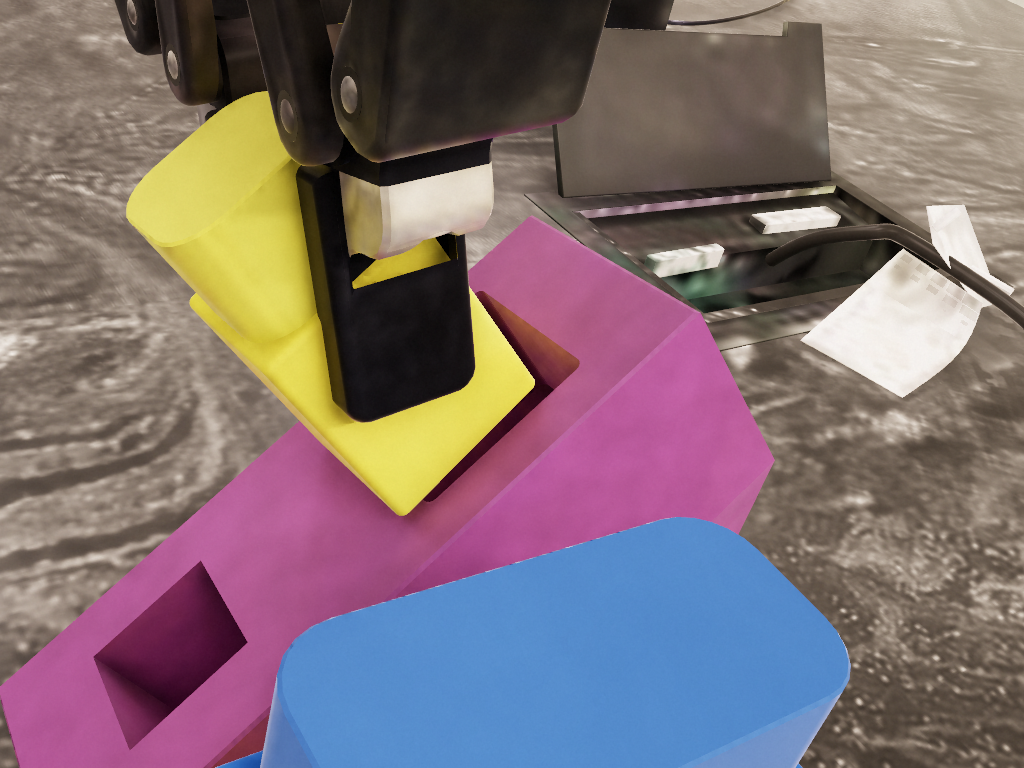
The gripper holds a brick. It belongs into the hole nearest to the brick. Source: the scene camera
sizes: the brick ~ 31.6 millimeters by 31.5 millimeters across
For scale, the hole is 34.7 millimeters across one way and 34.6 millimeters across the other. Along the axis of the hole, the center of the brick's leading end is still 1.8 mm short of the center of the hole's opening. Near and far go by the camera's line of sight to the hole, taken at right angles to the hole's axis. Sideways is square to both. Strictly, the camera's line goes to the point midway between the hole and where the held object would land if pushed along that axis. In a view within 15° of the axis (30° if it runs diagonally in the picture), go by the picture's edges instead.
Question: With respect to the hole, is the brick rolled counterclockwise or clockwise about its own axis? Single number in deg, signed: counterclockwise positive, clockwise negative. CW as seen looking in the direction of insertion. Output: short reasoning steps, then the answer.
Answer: Across its leading end, its midline runs from x=357, y=477 to x=487, y=349
Matched to the hole, that would run from x=354, y=474 to x=490, y=351
So it's rolled about 4° counterclockwise
Answer: +4

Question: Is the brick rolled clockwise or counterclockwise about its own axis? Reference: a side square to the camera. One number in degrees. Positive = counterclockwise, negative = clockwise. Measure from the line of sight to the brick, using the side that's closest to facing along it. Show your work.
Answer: Across its leading end, its midline runs from x=357, y=477 to x=487, y=349
Square to the camera, that would run from x=352, y=471 to x=493, y=354
So it's rolled about 8° counterclockwise
Answer: +8

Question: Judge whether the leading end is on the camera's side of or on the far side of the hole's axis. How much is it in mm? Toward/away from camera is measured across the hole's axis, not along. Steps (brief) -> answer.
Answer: Leading end at x=423, y=412, hole at x=456, y=388
Gap along the axis ≈ 1.8 mm
Pushed straight in, it lands at x=428, y=418
Its miss has a component of 6.1 px towards the camera
Scale that way ≈ 3.64 px/mm
Offset = 6.1 / 3.64 = 1.7 mm
Answer: 1.7 mm to the camera's side

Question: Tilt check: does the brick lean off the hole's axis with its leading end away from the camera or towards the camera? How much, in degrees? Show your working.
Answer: Leading end at x=423, y=412
50 mm back along its center line: x=250, y=204
If it were straight, that would be at x=251, y=205
The difference has a component of 1.1 px away from the camera
At about 3.14 px/mm, that's 1.1 / 3.14 = 0.4 mm
Its tail end leans asin(0.4 / 50) = 0° that way
Answer: 0°

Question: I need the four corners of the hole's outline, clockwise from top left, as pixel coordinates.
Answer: x=342, y=411, x=479, y=288, x=583, y=363, x=428, y=505

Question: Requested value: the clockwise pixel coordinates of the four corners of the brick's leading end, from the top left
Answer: x=317, y=439, x=440, y=320, x=539, y=383, x=402, y=520

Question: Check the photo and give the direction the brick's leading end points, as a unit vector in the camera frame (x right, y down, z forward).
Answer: [0.45, 0.62, 0.65]
